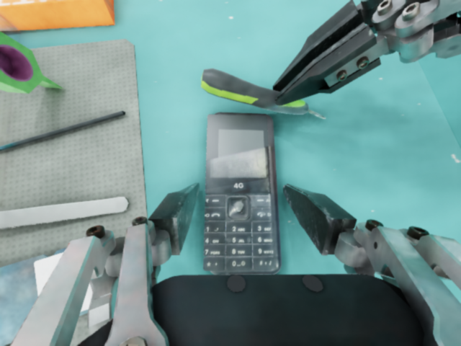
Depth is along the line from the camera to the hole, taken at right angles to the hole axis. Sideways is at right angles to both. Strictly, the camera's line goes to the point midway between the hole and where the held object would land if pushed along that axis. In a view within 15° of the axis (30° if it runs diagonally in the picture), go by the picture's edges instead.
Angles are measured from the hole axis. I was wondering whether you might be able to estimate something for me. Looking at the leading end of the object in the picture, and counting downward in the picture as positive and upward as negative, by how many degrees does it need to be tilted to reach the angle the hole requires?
+11.8°

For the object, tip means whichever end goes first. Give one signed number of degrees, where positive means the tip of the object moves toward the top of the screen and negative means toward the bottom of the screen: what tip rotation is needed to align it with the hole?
-11.8

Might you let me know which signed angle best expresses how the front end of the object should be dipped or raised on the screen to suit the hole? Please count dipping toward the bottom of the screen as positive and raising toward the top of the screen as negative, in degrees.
+11.8°

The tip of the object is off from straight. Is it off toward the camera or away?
toward
